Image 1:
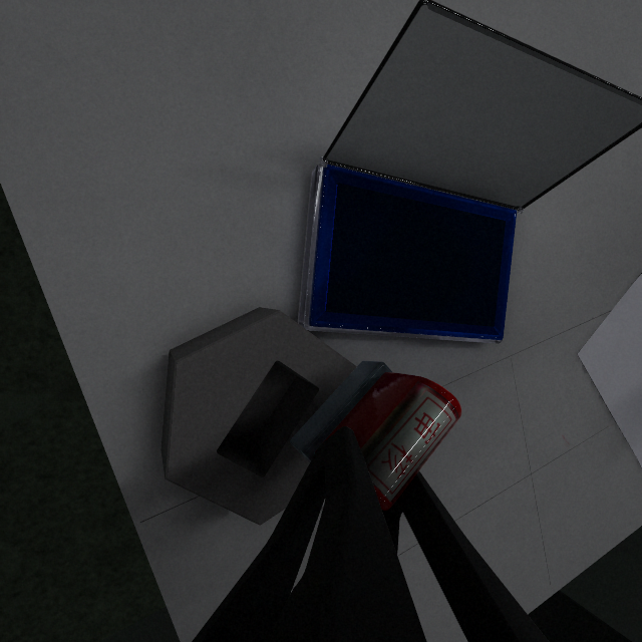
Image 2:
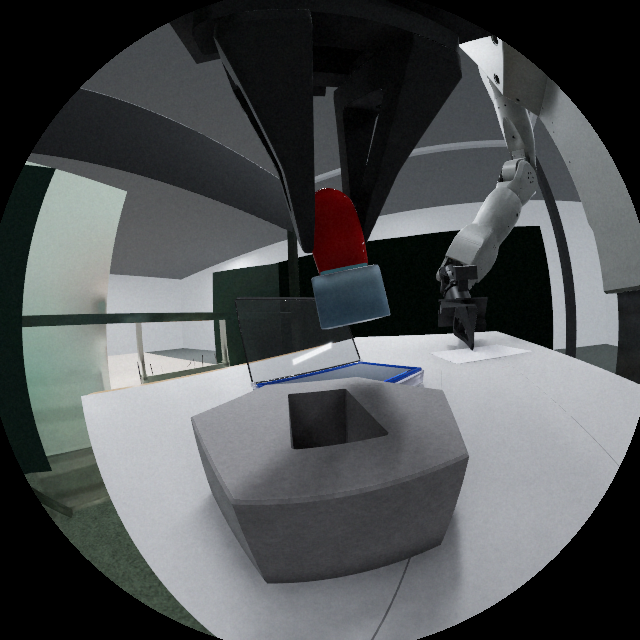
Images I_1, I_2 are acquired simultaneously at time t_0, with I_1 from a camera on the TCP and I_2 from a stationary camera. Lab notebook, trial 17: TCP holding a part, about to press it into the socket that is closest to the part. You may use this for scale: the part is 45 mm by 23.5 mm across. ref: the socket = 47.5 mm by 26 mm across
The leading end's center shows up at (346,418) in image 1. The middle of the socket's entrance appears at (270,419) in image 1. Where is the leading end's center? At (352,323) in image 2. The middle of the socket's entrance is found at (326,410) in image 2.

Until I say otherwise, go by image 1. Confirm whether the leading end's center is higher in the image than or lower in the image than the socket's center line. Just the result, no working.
Higher
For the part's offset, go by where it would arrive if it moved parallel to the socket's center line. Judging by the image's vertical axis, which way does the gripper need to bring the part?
Down
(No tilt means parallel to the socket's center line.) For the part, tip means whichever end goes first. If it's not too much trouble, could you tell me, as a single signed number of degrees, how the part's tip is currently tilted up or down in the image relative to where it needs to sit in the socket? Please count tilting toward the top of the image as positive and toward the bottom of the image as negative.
-8°
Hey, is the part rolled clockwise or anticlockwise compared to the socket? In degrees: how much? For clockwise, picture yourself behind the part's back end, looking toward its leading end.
13° clockwise
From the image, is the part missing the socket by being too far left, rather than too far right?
No
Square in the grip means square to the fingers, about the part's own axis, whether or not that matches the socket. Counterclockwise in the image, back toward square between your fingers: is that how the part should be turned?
Yes
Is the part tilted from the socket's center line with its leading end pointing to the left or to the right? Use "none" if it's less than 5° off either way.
none
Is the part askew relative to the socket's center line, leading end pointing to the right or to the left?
Right
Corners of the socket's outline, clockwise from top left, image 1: (276,359), (320,388), (263,478), (215,452)
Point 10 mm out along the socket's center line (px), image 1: (276,425)
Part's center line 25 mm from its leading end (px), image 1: (373,429)
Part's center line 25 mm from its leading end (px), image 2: (339,267)
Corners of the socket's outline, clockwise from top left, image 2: (287,393), (345,388), (390,434), (291,449)
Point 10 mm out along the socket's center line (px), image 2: (324,383)
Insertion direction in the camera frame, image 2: [0.06, 1.00, -0.01]
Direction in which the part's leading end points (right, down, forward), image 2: [0.20, 0.98, -0.06]
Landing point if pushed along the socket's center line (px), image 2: (355,390)
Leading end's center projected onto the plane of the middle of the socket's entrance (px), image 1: (318,401)
